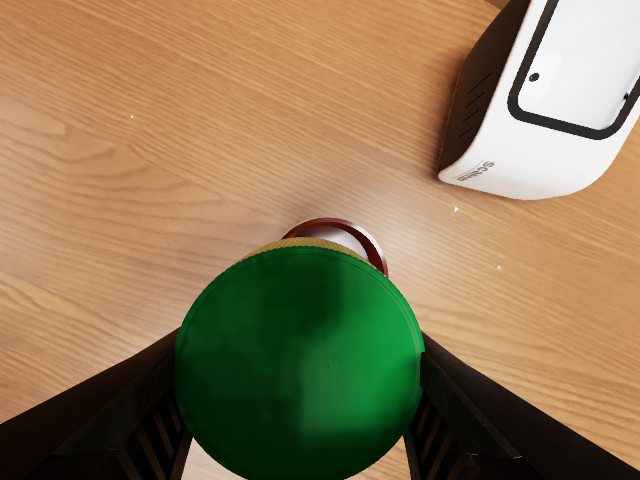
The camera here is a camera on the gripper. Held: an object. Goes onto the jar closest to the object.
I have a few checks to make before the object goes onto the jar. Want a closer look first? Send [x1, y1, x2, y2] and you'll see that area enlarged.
[140, 160, 460, 480]
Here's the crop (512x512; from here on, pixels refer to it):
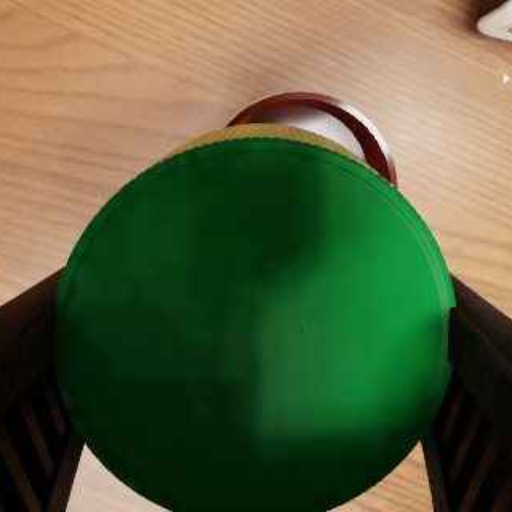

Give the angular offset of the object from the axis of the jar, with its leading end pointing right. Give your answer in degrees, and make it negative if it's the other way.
0

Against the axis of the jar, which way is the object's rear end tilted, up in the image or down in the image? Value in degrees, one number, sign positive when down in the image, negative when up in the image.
5

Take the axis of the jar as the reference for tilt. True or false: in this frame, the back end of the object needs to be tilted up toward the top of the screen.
True

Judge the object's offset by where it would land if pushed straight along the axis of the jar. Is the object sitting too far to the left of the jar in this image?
Yes

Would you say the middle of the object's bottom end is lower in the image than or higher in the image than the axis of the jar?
Lower

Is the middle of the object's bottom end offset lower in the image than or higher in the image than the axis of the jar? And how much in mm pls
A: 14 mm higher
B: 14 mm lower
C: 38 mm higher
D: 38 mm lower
B
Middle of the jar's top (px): [300, 190]
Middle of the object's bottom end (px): [262, 273]
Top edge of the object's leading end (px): [261, 123]
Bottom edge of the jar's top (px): [300, 289]
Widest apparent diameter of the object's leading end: 303 px
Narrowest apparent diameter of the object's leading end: 290 px
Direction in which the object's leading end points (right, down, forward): [-0.05, -0.08, 1.00]
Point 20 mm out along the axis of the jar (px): [308, 202]
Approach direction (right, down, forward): [-0.06, 0.01, 1.00]
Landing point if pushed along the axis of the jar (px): [262, 239]
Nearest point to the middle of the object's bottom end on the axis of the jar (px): [311, 208]
